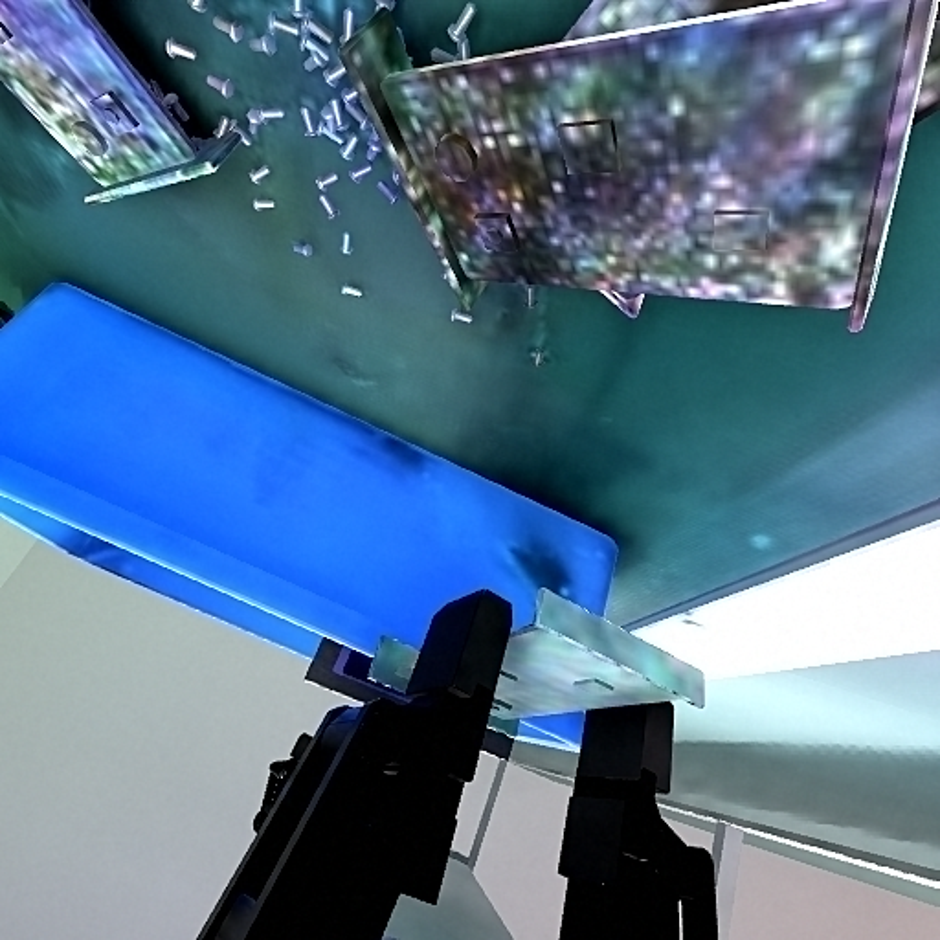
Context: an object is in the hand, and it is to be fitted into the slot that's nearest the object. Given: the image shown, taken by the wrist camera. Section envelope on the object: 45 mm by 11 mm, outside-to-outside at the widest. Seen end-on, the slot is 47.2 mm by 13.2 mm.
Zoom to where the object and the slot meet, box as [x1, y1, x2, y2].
[270, 510, 680, 920]
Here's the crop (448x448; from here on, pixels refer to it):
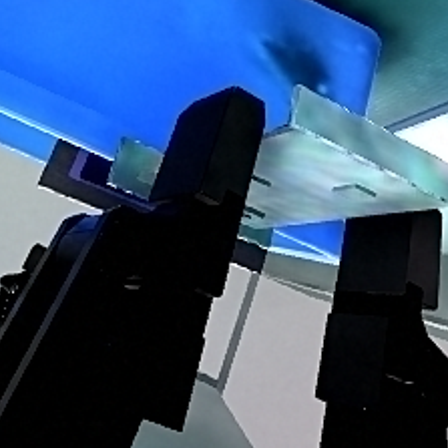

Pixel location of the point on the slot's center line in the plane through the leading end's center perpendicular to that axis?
x=190, y=179

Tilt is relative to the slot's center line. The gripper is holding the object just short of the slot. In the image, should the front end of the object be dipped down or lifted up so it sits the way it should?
up

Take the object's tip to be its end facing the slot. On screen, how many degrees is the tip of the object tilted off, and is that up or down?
5°, down

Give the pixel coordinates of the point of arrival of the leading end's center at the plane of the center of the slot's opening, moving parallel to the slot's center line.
x=164, y=196

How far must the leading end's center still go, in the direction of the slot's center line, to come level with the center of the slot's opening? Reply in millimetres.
Unclear from nearly end-on: about 34 to 55 mm. A side view would settle it.

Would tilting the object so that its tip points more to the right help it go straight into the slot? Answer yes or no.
yes

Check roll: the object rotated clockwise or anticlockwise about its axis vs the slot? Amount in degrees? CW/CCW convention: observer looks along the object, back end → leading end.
anticlockwise, 2 degrees

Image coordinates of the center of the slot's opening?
x=160, y=185

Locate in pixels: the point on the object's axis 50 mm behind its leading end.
x=337, y=164

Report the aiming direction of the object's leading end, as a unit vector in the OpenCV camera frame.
[-0.53, 0.39, 0.75]

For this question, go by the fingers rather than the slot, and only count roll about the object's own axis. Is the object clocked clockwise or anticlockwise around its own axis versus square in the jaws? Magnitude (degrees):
anticlockwise, 3 degrees

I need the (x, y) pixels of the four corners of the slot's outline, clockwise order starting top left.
x=97, y=134, x=237, y=192, x=223, y=236, x=78, y=177

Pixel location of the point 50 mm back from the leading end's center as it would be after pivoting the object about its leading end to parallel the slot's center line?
x=257, y=189

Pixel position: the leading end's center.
x=195, y=194

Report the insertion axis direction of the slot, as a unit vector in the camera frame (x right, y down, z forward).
[-0.24, 0.36, 0.90]

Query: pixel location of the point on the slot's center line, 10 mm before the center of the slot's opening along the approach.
x=165, y=184

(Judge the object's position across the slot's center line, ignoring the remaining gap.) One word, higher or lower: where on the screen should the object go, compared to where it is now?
higher
